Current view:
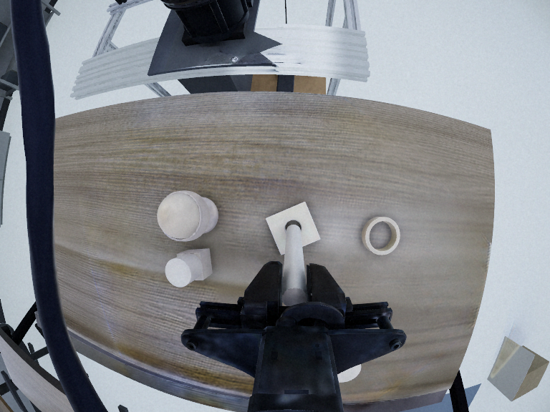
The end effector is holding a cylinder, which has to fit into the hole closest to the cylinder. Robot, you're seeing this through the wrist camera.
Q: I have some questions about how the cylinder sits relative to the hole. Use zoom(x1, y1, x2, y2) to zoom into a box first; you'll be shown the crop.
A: zoom(240, 200, 340, 300)
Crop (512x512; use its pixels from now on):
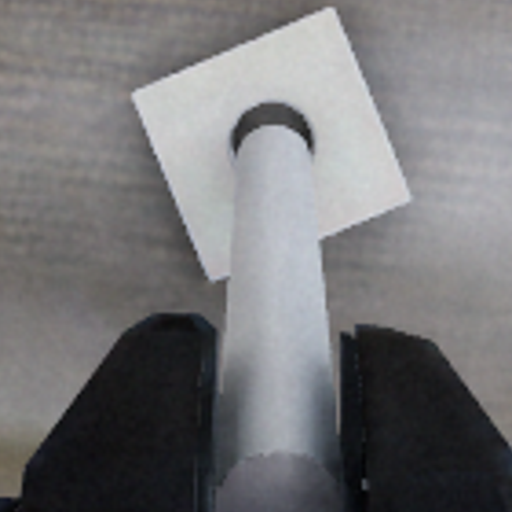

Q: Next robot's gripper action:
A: Tilt the cylinder's rear end 14° toward the top of the picture, pivoting on its leading end. Move the cylinder 2.9 mm toward the top of the picture. Then slide it straight in.
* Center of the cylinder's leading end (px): x=272, y=160
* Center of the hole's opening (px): x=271, y=144
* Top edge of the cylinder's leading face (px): x=273, y=124
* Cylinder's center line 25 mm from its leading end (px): x=275, y=204
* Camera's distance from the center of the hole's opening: 25.1 cm
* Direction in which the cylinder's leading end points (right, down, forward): [0.05, -0.22, 0.97]
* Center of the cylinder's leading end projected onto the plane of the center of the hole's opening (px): x=273, y=158
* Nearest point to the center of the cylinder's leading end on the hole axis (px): x=271, y=145
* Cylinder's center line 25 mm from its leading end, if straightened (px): x=271, y=171
